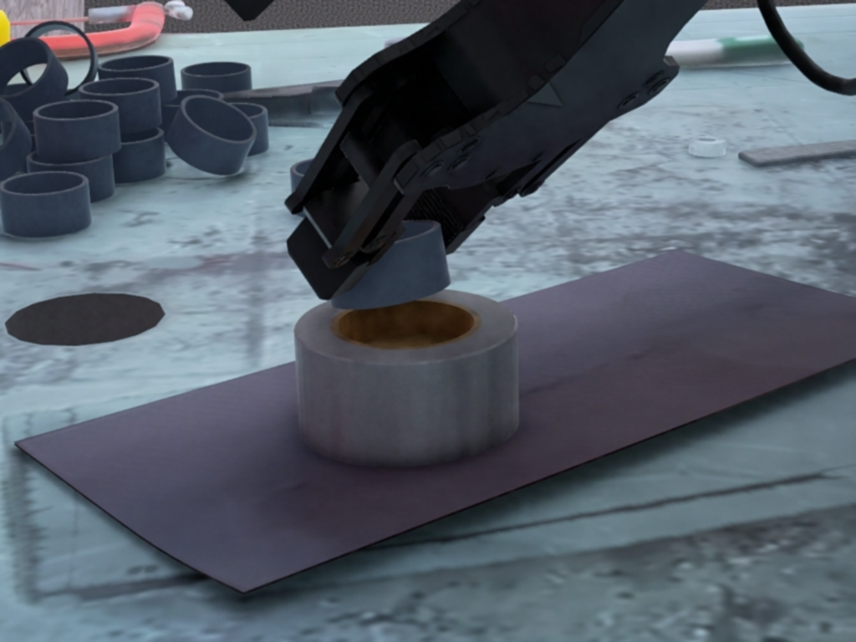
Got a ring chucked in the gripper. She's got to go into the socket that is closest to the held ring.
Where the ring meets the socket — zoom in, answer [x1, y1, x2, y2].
[240, 160, 500, 420]
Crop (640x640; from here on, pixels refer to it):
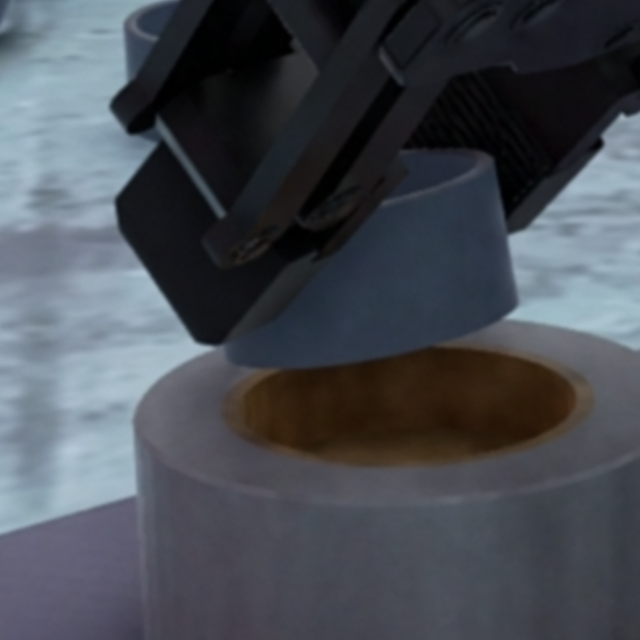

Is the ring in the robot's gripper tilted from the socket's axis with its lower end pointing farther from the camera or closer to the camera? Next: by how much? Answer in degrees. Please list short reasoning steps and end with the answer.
If it were straight, the ring would be seen about 71° from end-on
It's seen about 78° from end-on
Its back end leans 78 - 71 = 7° farther from the camera, so its lower end points closer to the camera
So: Closer, 7°

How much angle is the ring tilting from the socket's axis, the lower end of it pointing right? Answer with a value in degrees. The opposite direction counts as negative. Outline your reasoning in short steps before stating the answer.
Lower end at (371, 327)
10 mm back along its center line: (353, 229)
If it were straight, that would be at (368, 230)
The difference has a component of 15.0 px left
At about 10.21 px/mm, that's 15.0 / 10.21 = 1.5 mm
Its back end leans asin(1.5 / 10) = 9° that way, so its lower end points right
So: 9

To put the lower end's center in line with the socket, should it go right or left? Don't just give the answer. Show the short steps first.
Lower end at (371, 327), socket at (408, 401)
Gap along the axis ≈ 5.1 mm
Pushed straight in, it lands at (373, 375)
Its miss has a component of 33.7 px left
Scale that way ≈ 10.2 px/mm
Offset = 33.7 / 10.2 = 3.3 mm
So: Right

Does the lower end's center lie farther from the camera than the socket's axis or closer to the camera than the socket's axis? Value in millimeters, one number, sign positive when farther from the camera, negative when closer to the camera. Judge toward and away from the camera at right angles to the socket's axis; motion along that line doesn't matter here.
8.0

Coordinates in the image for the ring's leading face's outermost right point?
(519, 300)

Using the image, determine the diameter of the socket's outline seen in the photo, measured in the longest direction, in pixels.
337 px

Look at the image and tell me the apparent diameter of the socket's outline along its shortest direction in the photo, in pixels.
114 px

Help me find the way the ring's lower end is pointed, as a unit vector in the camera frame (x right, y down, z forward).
[0.18, 0.96, 0.22]

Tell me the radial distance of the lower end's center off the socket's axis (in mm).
8.7 mm
